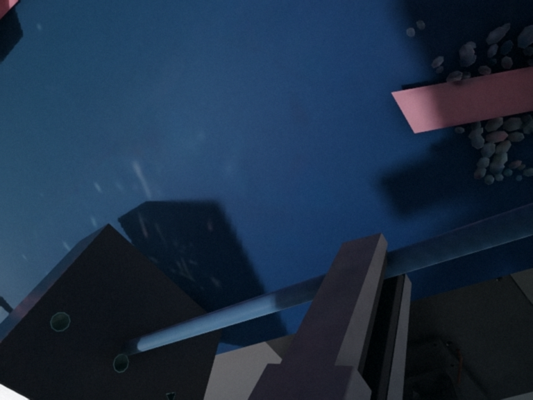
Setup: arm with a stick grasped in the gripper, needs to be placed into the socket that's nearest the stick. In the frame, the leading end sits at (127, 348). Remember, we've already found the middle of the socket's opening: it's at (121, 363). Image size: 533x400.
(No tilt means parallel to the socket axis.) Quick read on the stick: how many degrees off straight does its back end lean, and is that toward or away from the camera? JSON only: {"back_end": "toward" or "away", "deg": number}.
{"back_end": "toward", "deg": 4.7}
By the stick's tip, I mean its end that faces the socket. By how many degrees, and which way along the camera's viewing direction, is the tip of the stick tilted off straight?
4.7° away from the camera
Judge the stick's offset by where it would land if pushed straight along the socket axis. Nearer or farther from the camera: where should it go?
nearer
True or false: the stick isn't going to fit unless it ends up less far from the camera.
True
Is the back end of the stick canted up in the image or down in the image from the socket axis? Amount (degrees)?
Down, 0.6°
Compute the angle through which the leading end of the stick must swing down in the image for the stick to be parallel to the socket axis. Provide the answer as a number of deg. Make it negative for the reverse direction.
0.6
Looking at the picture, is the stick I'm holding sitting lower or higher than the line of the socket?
higher
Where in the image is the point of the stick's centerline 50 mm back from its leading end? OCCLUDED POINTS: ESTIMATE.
(191, 327)
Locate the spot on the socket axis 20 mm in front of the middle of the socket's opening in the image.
(147, 354)
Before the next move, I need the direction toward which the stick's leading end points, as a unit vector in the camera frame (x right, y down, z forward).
[-0.78, 0.41, 0.47]
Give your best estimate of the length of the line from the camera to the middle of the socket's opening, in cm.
18.8 cm
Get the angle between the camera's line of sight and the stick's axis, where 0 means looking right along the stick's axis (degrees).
31.2°
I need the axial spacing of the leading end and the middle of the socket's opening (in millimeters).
2.7 mm
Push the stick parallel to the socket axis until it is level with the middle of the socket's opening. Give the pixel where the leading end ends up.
(123, 349)
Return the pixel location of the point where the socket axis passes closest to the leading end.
(124, 362)
